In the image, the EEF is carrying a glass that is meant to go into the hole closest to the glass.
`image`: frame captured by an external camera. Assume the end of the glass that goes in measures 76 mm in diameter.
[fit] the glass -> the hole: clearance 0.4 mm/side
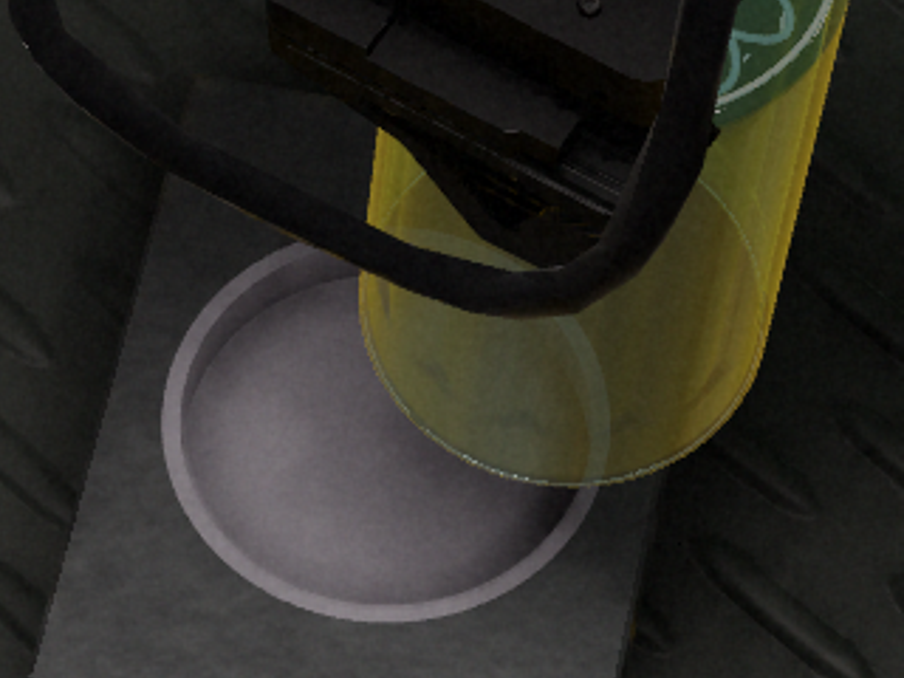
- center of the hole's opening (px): (385, 419)
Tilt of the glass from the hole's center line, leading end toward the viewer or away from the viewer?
away
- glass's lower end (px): (562, 302)
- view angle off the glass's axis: 26 deg
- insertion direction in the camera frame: [0.08, 0.49, 0.87]
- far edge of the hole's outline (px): (393, 241)
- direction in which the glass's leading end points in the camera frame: [0.03, 0.44, 0.90]
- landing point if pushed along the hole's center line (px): (560, 329)
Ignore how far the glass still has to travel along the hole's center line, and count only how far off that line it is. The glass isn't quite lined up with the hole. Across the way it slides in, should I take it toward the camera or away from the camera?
toward
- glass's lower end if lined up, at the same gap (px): (385, 393)
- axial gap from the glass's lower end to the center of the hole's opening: 10 mm
